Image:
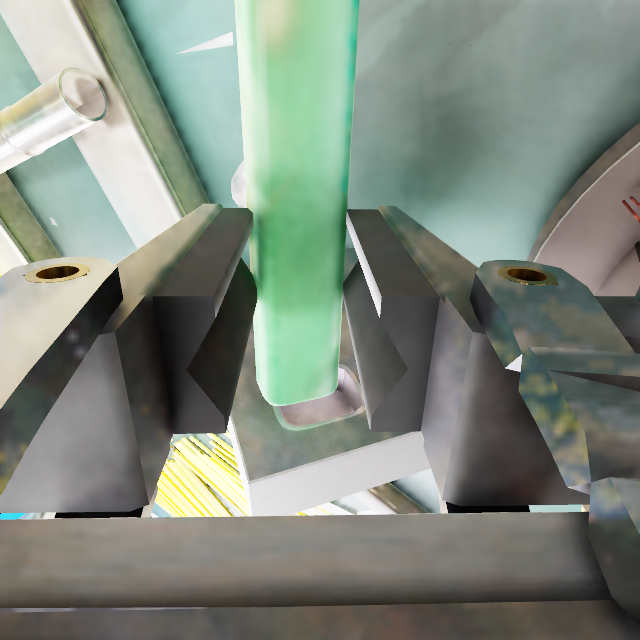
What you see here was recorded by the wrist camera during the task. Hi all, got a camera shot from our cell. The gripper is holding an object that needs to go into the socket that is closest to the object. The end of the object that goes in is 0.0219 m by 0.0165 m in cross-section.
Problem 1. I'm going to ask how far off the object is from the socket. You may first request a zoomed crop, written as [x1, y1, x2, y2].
[140, 130, 530, 520]
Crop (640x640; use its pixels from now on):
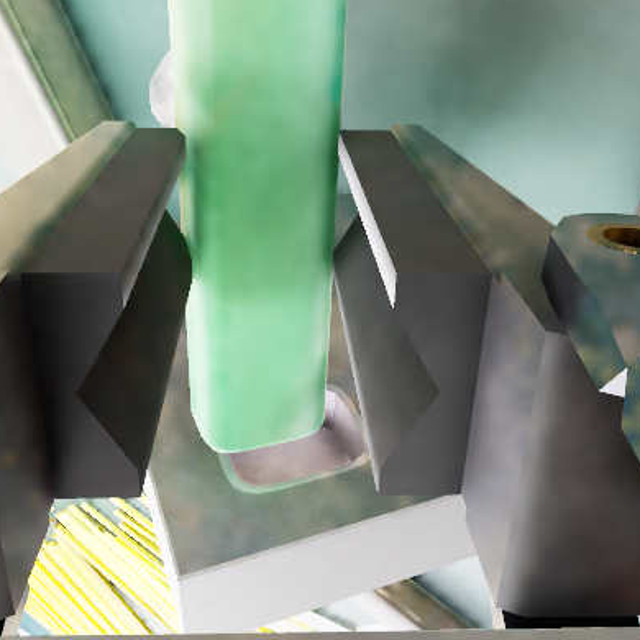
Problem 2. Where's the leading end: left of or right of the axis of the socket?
Left
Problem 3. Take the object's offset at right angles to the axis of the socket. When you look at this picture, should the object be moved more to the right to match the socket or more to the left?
right
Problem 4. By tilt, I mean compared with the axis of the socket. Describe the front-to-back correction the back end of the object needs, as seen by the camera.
Leaning toward the camera
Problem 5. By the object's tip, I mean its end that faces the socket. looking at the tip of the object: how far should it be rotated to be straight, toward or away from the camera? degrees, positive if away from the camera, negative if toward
+10°
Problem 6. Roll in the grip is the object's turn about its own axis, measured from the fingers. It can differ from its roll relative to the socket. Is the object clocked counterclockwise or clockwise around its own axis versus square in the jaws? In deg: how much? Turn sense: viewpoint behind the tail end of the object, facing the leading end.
Counterclockwise, 19°
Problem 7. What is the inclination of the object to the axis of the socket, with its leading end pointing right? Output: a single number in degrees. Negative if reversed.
0
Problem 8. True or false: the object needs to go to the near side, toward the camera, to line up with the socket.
False
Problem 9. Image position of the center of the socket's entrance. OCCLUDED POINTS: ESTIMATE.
(291, 434)
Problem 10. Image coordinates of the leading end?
(257, 421)
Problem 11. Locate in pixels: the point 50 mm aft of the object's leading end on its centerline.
(256, 145)
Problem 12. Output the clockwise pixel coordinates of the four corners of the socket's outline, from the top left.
(211, 413), (332, 383), (374, 457), (242, 493)
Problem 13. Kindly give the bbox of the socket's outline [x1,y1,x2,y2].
[211, 383, 374, 493]
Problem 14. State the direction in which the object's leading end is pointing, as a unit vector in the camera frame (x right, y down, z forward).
[-0.02, 0.88, 0.48]
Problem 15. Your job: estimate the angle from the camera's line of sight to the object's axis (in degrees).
53°
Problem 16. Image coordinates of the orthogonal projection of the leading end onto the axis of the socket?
(292, 406)
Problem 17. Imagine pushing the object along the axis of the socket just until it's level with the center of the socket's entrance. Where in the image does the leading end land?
(257, 450)
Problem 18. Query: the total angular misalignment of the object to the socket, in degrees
10°
